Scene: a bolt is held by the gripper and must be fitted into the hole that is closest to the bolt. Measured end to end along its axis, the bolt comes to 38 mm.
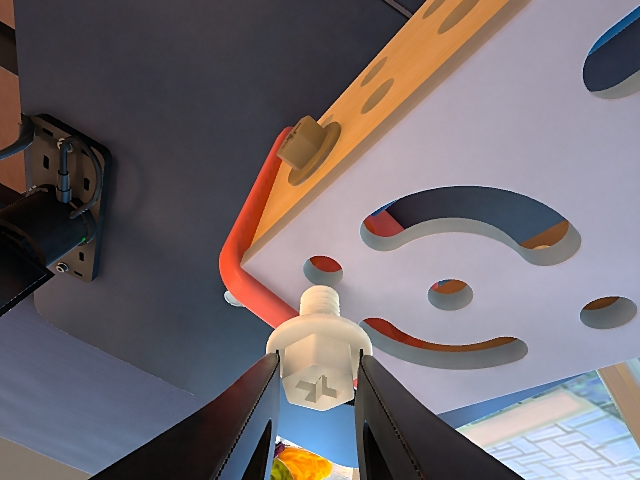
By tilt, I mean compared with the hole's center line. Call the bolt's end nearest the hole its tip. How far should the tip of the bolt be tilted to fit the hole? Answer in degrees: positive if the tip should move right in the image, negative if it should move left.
+10°

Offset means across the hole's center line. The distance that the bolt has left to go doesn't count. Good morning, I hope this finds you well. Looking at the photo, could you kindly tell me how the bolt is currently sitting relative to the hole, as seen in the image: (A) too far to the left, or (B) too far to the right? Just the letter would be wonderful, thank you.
B

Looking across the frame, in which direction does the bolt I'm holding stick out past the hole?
To the right.

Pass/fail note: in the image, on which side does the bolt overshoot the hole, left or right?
Right

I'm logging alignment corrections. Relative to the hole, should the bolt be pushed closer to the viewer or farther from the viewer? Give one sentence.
It should be pushed closer to the viewer.

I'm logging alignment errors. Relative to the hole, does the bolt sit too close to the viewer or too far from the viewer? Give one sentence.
It sits too far from the viewer.

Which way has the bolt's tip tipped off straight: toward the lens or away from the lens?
Away from the lens, by 5°.

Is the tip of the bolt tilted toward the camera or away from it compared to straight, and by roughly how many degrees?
Away from the camera, 5°
